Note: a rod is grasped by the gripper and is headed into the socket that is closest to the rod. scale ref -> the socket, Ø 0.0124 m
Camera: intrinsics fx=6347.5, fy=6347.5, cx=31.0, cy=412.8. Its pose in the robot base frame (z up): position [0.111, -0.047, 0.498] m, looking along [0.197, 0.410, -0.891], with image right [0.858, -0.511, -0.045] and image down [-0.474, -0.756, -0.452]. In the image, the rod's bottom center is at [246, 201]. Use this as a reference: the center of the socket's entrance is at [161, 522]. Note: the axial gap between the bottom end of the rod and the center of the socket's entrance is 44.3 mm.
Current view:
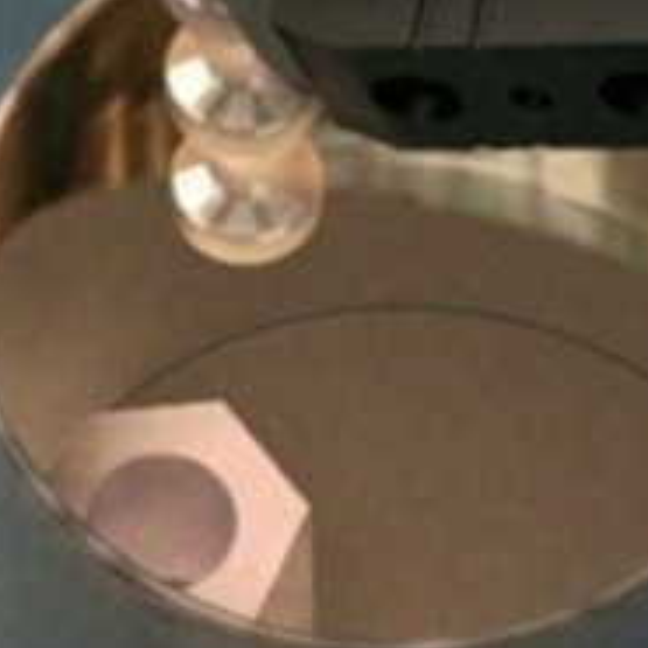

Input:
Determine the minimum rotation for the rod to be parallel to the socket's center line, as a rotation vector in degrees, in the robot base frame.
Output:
[0, 0, 0]
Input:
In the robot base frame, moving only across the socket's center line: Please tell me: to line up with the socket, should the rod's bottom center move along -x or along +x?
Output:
-x
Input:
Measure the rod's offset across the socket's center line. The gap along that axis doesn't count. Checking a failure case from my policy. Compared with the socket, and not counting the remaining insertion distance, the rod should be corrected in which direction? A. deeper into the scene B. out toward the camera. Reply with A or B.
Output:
B
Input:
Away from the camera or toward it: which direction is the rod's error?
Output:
Away from the camera.
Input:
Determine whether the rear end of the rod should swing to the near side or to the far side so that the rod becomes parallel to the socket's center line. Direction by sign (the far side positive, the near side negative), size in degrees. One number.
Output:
0
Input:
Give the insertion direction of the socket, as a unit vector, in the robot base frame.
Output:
[0.00, 0.00, -1.00]
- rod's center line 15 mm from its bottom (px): [244, 103]
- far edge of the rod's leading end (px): [243, 134]
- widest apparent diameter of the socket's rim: 153 px
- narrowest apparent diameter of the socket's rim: 137 px
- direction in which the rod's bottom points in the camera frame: [0.04, 0.45, 0.89]
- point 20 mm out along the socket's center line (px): [154, 410]
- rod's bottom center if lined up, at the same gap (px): [145, 263]
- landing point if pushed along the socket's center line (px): [254, 463]
